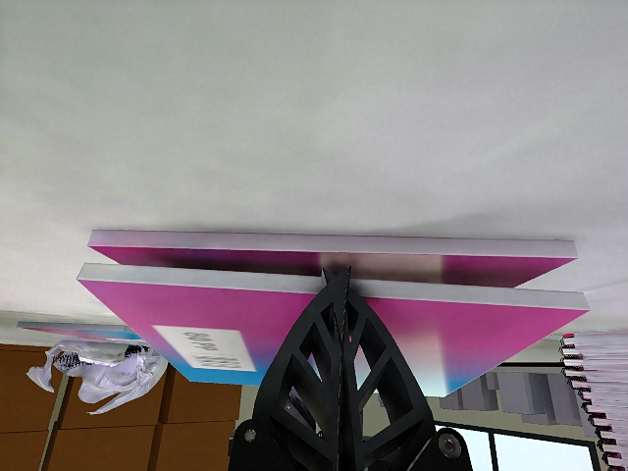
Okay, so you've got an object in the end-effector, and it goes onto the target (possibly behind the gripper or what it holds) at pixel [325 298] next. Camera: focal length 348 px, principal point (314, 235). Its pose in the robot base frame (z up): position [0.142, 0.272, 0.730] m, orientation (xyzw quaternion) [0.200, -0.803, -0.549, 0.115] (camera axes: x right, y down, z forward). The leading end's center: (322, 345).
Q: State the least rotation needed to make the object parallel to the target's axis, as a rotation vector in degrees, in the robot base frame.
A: [-12, -7, 0]
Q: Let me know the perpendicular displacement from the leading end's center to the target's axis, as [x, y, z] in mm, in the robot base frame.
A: [-4.3, 5.9, 0.0]
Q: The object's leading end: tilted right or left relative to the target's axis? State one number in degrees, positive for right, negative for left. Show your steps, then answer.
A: Leading end at (322, 345)
10 mm back along its center line: (321, 362)
If it were straight, that would be at (322, 363)
The difference has a component of 0.2 px left
At about 1.75 px/mm, that's 0.2 / 1.75 = 0.1 mm
Its back end leans asin(0.1 / 10) = 1° that way, so its leading end points right
Final answer: +1
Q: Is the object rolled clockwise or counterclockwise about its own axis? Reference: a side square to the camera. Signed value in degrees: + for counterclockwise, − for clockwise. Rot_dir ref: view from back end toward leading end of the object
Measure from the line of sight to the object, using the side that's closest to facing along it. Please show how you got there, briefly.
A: Across its leading end, its midline runs from (156, 334) to (489, 355)
Square to the camera, that would run from (158, 336) to (492, 353)
So it's rolled about 2° clockwise
Final answer: -2
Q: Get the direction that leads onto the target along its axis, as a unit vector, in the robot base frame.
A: [0.00, 0.00, -1.00]
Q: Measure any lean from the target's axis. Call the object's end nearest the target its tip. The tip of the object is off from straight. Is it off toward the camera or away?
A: away
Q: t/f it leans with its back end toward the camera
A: true
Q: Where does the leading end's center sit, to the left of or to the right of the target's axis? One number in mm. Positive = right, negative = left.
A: -1.1
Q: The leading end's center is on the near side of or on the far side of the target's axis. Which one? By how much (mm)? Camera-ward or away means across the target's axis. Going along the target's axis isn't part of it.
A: Unclear from this view: somewhere between 15.0 mm to the near side and 1.0 mm to the near side. I'd look again from closer, or from another side.
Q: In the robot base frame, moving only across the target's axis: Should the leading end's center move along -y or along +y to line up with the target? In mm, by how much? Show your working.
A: Move right ≈ 1.1 mm, along [-0.88, -0.47, 0.00]
Move to the far side ≈ 7.3 mm, along [-0.47, 0.88, 0.00]
y: 1.1 × -0.47 + 7.3 × 0.88 = 5.9 mm
Final answer: +y, 5.9 mm
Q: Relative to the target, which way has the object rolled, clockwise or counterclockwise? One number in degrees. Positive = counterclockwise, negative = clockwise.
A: -2
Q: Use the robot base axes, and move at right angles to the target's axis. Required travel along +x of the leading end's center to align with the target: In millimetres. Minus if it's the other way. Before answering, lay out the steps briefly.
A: Move right ≈ 1.1 mm, along [-0.88, -0.47, 0.00]
Move to the far side ≈ 7.3 mm, along [-0.47, 0.88, 0.00]
x: 1.1 × -0.88 + 7.3 × -0.47 = -4.4 mm
Final answer: -4.4
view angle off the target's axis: 78°
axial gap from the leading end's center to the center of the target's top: 29.2 mm
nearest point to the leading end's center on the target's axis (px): (324, 346)
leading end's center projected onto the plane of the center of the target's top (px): (323, 295)
